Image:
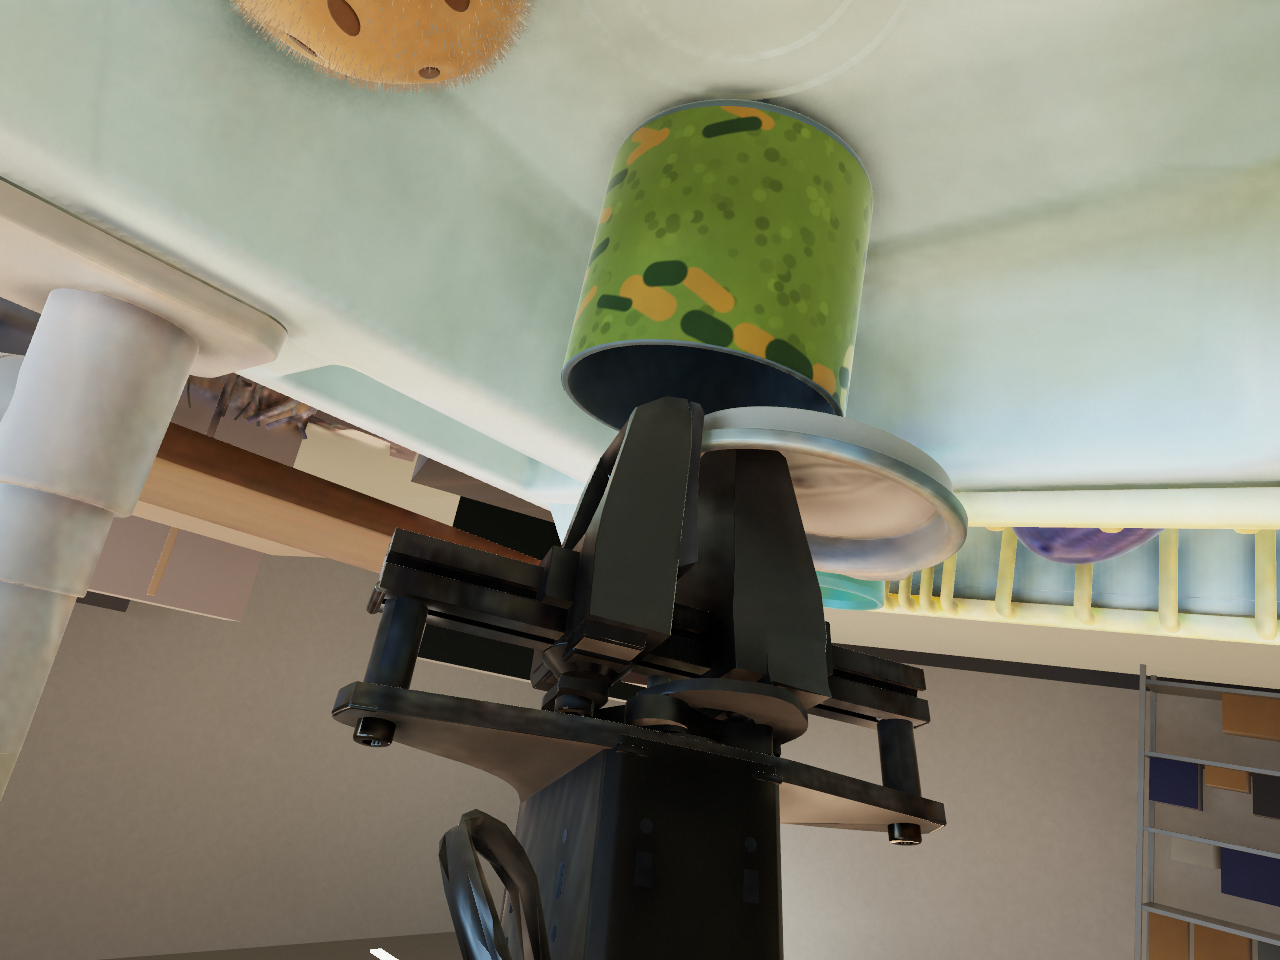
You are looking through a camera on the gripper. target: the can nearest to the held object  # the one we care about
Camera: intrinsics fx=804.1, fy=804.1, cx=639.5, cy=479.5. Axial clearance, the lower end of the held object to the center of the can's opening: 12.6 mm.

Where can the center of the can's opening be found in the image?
(699, 409)
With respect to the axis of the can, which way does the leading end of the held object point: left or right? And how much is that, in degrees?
right, 4°
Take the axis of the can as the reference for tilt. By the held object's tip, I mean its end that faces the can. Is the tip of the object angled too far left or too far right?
Too far right
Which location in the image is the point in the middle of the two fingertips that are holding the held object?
(688, 445)
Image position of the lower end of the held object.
(808, 477)
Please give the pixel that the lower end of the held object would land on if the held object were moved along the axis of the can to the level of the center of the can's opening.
(815, 423)
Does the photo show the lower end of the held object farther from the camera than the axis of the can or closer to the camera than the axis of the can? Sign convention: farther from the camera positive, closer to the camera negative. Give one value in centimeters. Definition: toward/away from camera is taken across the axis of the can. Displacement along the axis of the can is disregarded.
-0.23
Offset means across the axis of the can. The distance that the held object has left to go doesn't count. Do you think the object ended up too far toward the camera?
Yes
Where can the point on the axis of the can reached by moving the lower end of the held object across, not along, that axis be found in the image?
(689, 462)
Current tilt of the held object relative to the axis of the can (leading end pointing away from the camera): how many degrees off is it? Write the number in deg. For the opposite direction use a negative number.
+6
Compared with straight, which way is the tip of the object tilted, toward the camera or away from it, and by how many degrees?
Away from the camera, 6°
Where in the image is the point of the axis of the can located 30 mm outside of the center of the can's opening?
(675, 538)
